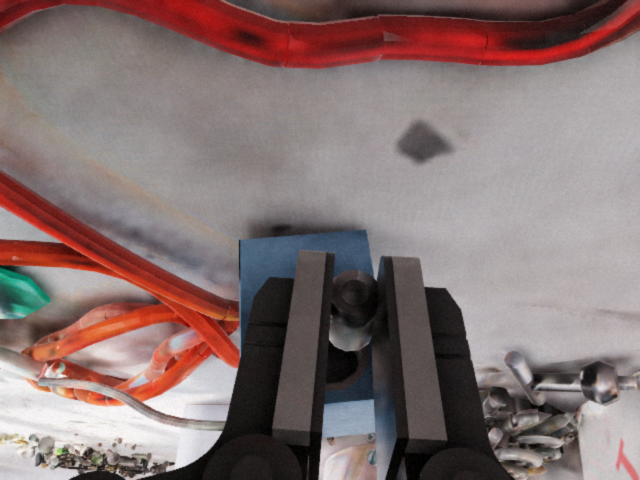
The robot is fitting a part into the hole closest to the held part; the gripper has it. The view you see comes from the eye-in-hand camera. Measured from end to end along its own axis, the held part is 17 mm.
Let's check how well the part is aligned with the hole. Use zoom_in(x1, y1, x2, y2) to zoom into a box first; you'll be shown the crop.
zoom_in(290, 220, 480, 410)
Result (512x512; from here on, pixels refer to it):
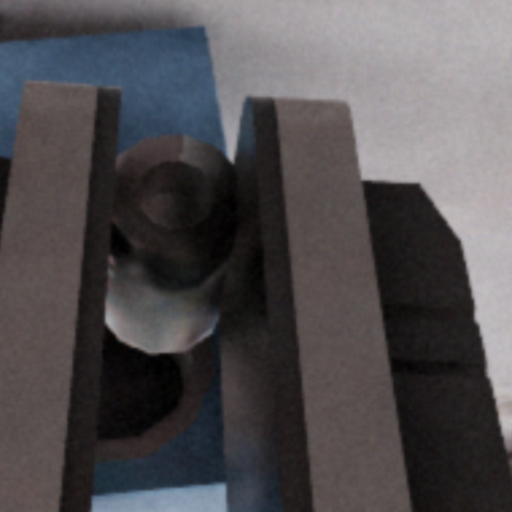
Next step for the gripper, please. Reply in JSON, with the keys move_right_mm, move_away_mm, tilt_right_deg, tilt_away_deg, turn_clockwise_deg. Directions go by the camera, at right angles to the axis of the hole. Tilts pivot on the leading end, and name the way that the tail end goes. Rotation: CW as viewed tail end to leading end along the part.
{"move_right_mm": -4.1, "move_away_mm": -4.1, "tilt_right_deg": -2, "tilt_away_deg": -4, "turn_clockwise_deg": 0}
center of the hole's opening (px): (105, 354)
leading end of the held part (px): (158, 302)
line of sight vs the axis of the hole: 21 degrees
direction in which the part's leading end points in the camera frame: [-0.02, 0.60, 0.80]
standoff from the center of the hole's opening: 0.2 cm
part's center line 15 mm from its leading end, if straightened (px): (166, 221)
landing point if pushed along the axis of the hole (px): (157, 310)
